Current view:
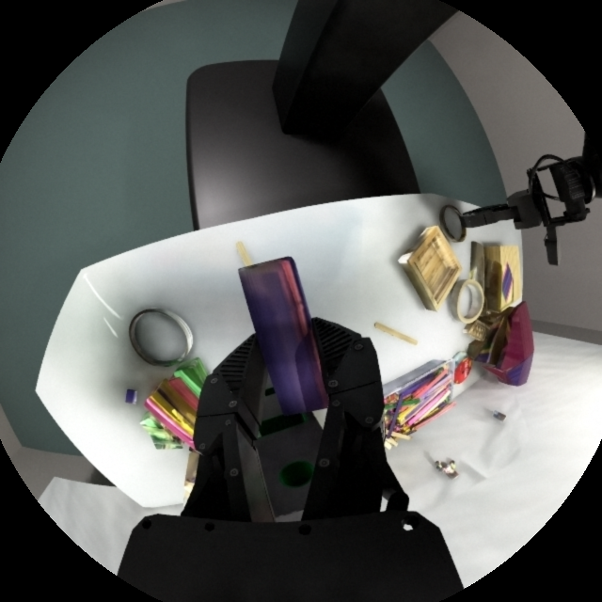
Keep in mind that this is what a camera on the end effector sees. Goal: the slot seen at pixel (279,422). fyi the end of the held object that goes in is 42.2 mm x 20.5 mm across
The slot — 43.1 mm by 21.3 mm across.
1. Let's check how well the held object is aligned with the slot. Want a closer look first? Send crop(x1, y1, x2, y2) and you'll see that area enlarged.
crop(210, 200, 470, 460)
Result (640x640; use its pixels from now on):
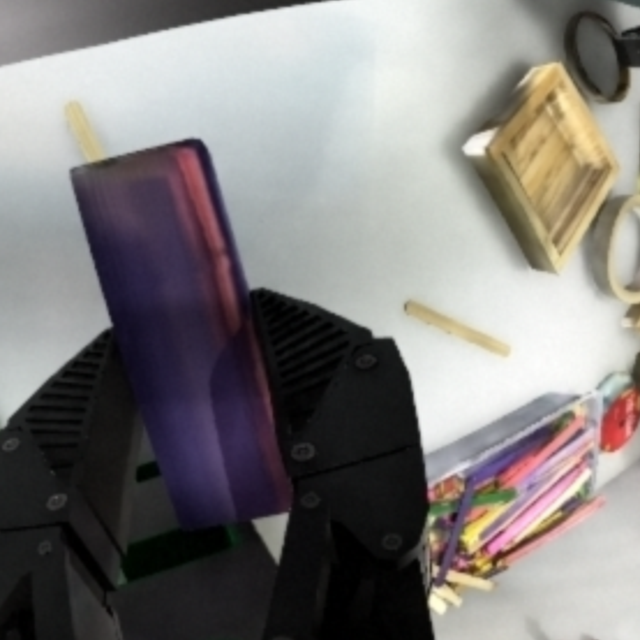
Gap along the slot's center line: 9 mm
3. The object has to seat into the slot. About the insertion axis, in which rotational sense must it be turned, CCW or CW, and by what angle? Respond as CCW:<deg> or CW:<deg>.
CCW:15.9
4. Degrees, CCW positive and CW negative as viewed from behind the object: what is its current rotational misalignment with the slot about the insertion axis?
-15.9°
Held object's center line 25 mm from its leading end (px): (226, 449)
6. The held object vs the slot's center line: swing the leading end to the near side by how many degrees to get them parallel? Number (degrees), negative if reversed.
5.1
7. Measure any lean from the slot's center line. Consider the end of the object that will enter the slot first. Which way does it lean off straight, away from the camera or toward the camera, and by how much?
Away from the camera, 5.1°
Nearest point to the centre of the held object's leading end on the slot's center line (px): (163, 528)
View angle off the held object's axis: 50.3 degrees
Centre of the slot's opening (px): (171, 548)
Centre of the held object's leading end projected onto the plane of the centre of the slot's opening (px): (250, 526)
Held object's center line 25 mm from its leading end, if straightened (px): (224, 446)
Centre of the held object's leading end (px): (244, 506)
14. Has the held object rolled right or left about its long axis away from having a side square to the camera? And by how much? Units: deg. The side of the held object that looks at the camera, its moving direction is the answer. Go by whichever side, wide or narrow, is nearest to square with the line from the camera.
Left, 8.8 degrees
